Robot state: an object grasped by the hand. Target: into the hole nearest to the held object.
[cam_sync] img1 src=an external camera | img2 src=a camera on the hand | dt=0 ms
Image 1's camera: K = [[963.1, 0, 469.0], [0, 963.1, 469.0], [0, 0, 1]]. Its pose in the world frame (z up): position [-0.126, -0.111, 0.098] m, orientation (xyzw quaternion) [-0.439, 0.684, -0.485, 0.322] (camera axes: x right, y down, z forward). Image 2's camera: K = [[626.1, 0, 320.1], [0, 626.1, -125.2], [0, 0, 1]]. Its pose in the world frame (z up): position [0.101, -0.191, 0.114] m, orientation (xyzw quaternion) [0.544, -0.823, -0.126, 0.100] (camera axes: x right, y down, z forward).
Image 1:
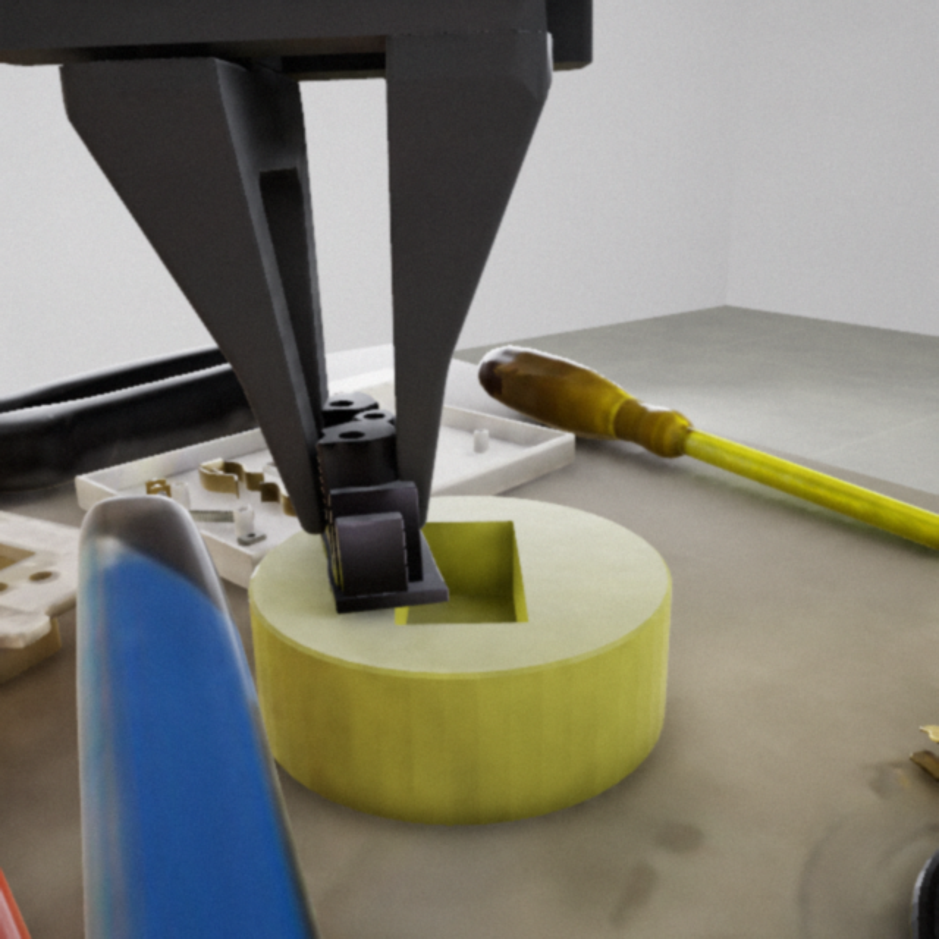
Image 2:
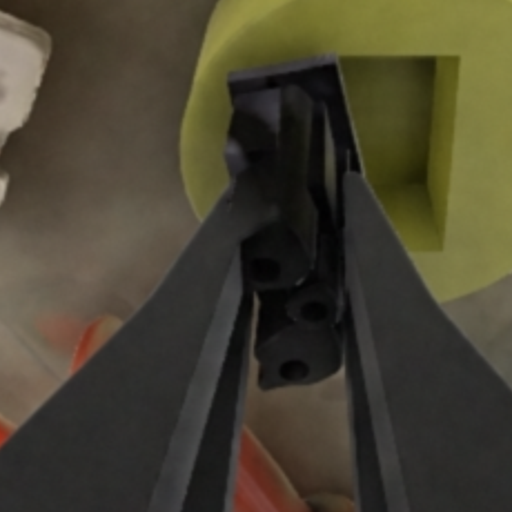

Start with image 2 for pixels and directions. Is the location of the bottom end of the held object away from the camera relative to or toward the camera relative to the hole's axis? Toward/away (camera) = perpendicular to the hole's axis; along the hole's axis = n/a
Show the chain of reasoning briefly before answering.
Image 2: leading end at [305, 157], hole at [391, 160]
Image 1: leading end at [376, 558], hole at [460, 566]
Let g be the gap along the axis, d the offset away from image 2's camera, and s the offset to the right in image 2
s ≈ -14.8 mm
In image 2 it looks -2.6 mm out along the axis: 0.69 g + 0.72 d + 0.06 s = -2.6
In image 1 it looks 1.8 mm out along the axis: 0.91 g - 0.41 d + 0.04 s = 1.8
Solving: g = 1.1 mm, d = -3.4 mm
=> Toward
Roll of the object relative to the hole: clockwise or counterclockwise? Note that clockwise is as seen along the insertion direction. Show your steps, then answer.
Across its leading end, its midline runs from [253, 166] to [359, 147]
Matched to the hole, that would run from [251, 157] to [359, 156]
So it's rolled about 12° counterclockwise
=> Counterclockwise
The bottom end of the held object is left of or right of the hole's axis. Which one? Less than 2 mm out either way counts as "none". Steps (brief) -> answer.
Leading end at [305, 157], hole at [391, 160]
Gap along the axis ≈ 1.1 mm
Pushed straight in, it lands at [305, 152]
Its miss has a component of 84.1 px left
Scale that way ≈ 5.69 px/mm
Offset = 84.1 / 5.69 = 14.8 mm
=> Left
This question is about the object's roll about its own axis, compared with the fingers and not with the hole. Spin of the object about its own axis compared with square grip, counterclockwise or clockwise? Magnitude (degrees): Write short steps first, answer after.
Across its leading end, its midline runs from [253, 166] to [359, 147]
Square in the fingers, that would run from [251, 158] to [359, 156]
So it's rolled about 12° counterclockwise
=> 12° counterclockwise
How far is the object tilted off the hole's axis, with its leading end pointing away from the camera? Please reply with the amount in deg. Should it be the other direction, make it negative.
-1
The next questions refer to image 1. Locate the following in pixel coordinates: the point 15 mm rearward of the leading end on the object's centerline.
[372, 480]
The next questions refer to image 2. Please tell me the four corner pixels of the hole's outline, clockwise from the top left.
[332, 55], [462, 55], [442, 251], [328, 253]
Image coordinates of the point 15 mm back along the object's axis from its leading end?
[306, 232]
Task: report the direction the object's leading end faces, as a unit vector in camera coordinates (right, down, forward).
[-0.03, -0.33, 0.94]
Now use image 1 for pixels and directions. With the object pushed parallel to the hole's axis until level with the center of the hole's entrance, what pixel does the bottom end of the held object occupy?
[377, 563]
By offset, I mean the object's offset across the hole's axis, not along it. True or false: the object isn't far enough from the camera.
False
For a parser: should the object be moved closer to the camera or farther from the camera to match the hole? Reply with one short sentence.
It should be moved closer to the camera.
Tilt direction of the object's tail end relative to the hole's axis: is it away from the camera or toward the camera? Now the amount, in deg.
1° toward
